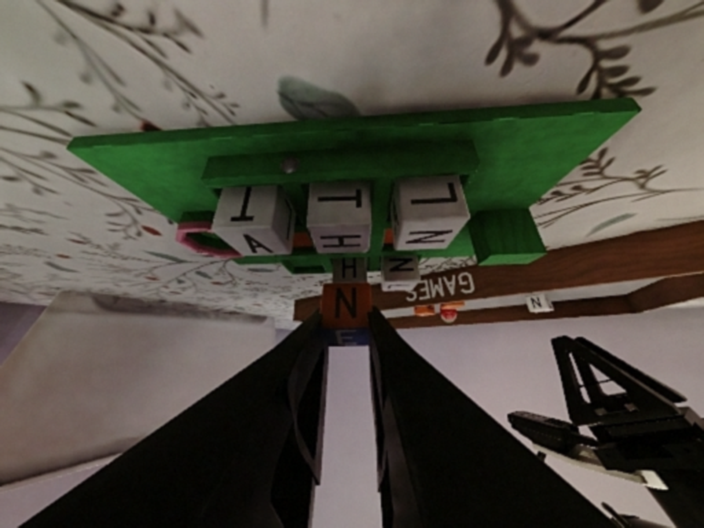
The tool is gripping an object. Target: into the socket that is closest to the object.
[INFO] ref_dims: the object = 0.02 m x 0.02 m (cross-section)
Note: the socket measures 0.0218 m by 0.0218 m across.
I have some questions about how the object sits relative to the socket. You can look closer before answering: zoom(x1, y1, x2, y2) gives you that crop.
zoom(260, 210, 420, 370)
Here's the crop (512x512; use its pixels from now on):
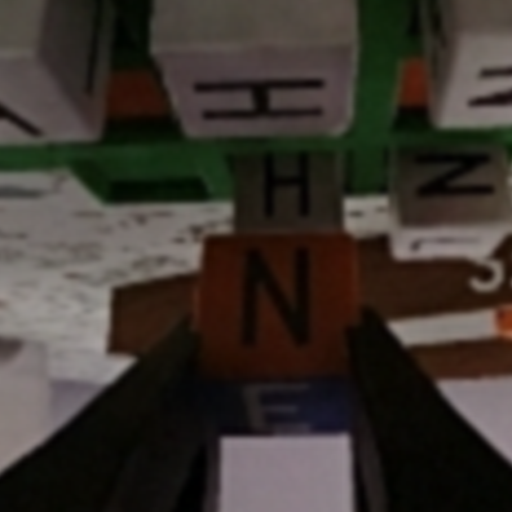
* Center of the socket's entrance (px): (280, 106)
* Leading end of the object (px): (281, 270)
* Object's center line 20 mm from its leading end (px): (279, 409)
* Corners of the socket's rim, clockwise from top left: (191, 70), (357, 63), (354, 135), (219, 140)
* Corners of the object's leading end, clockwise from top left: (201, 230), (354, 226), (349, 305), (219, 308)
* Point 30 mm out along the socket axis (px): (281, 296)
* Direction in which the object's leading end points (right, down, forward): [0.00, -0.74, 0.67]
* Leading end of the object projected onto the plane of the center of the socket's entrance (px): (280, 107)
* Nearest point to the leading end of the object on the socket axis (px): (281, 270)
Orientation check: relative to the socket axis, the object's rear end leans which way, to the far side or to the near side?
Near side
